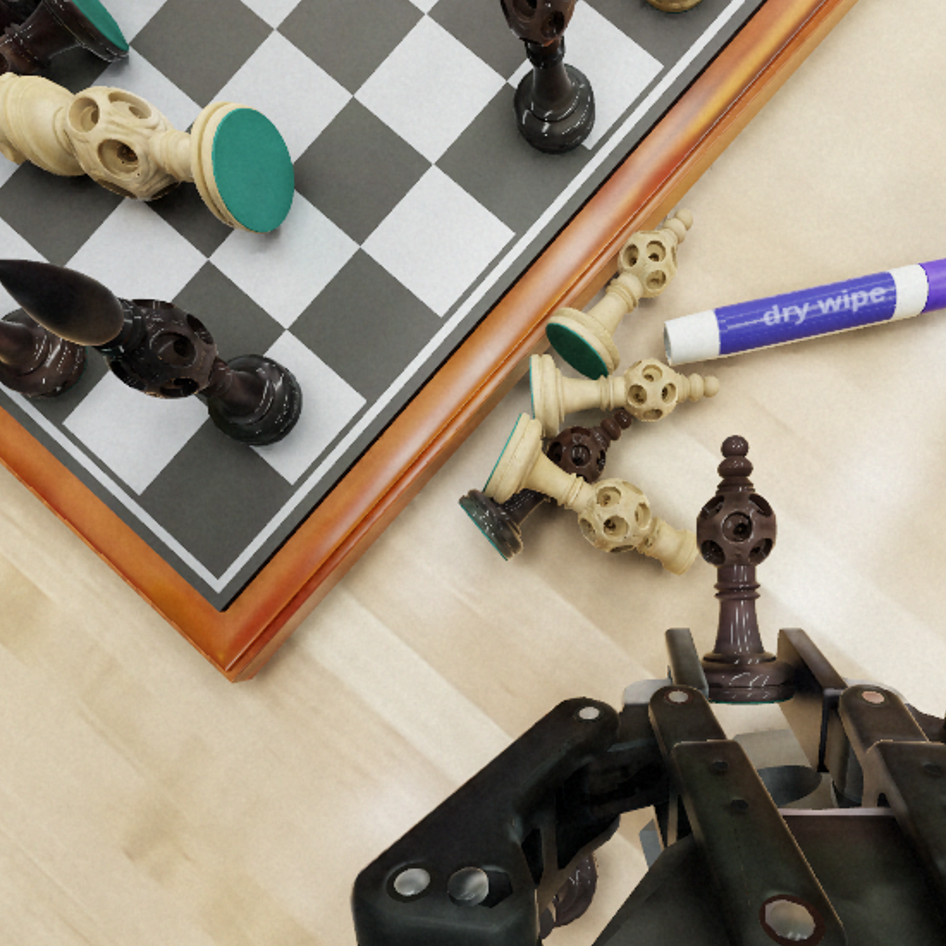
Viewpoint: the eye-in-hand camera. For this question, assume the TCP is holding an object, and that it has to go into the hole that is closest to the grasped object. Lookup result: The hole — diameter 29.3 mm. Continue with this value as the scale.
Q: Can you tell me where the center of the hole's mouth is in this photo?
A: (766, 786)
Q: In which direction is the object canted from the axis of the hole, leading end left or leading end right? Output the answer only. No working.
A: left
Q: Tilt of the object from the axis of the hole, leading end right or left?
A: left
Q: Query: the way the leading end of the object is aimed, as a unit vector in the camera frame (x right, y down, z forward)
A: [0.02, 1.00, -0.04]
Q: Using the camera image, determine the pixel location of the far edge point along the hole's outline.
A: (760, 768)
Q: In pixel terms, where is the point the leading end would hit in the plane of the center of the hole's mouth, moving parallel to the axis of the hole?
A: (768, 794)
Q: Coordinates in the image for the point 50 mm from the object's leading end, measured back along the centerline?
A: (732, 507)
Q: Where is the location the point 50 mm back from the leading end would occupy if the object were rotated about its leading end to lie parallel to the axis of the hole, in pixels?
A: (686, 514)
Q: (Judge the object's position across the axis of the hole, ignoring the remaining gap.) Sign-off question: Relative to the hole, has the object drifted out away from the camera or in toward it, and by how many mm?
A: In toward the camera, 5.4 mm
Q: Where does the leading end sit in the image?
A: (739, 695)
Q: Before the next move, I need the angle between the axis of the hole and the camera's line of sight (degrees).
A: 70°
